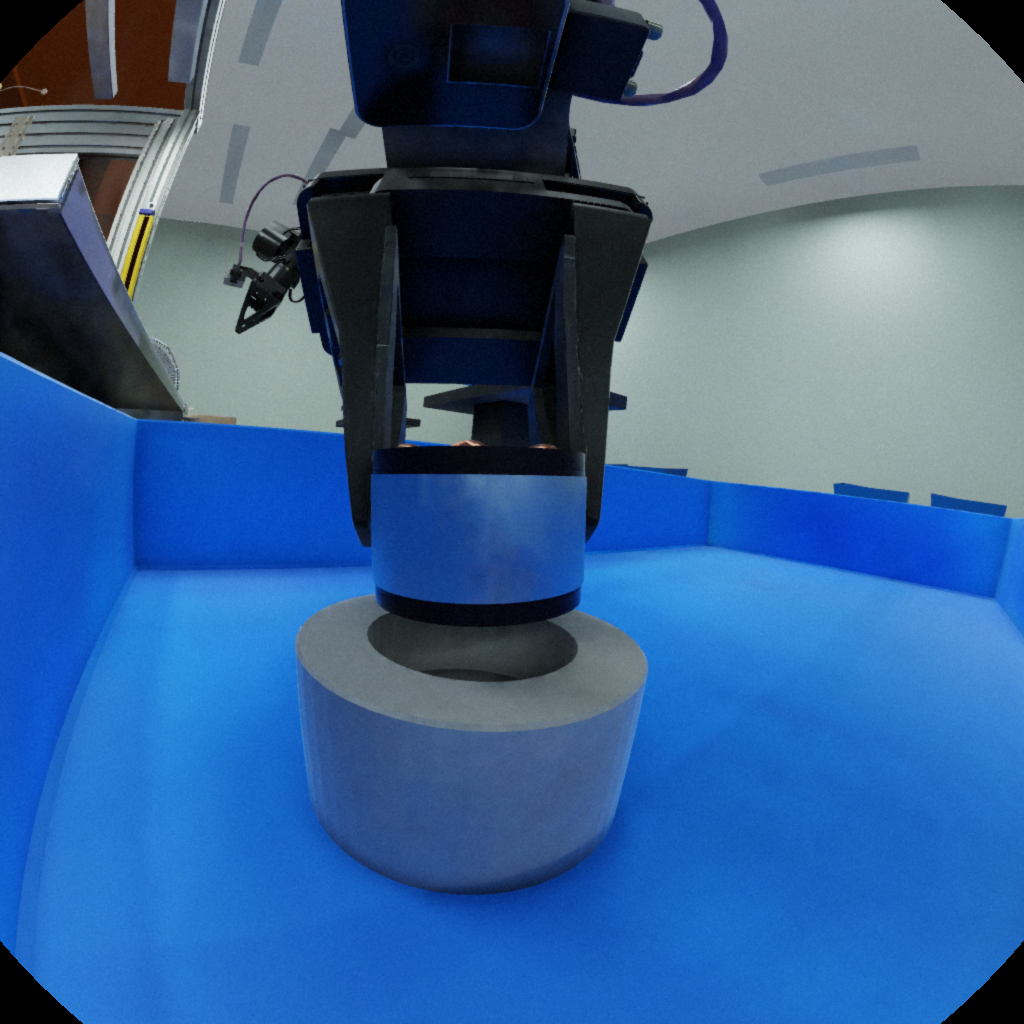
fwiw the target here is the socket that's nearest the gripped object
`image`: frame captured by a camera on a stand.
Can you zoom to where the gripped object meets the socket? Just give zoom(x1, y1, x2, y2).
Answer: zoom(230, 370, 600, 740)
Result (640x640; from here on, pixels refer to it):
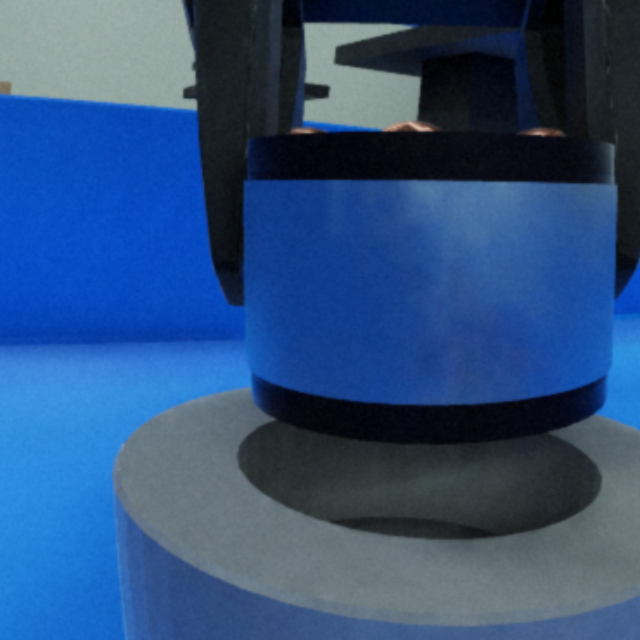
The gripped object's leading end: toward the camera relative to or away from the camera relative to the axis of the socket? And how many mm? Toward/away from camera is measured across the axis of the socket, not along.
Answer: 0.1 mm away
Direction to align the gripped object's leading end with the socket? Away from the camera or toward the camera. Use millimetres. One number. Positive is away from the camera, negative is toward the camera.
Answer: -0.1
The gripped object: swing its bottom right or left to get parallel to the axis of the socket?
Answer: left
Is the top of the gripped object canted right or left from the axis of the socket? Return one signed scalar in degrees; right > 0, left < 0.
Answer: -4
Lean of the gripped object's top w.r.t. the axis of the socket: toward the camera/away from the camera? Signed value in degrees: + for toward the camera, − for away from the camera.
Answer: -1
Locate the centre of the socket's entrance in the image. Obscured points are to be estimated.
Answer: (420, 458)
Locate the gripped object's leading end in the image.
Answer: (429, 388)
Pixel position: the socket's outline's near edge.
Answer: (414, 538)
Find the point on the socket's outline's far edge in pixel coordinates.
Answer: (424, 406)
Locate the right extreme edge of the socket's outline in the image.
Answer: (599, 469)
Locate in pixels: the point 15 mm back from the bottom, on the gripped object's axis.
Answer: (430, 237)
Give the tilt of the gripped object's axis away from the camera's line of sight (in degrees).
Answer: 75
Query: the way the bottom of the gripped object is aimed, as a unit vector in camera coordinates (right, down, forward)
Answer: [-0.01, 1.00, 0.07]
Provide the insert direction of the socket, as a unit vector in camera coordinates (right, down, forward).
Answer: [-0.09, 0.99, 0.08]
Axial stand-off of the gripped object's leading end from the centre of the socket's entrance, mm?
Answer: 7.4 mm
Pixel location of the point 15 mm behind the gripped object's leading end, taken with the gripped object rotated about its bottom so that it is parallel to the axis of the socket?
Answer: (441, 237)
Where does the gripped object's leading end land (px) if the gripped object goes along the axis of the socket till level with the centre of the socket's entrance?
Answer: (423, 458)
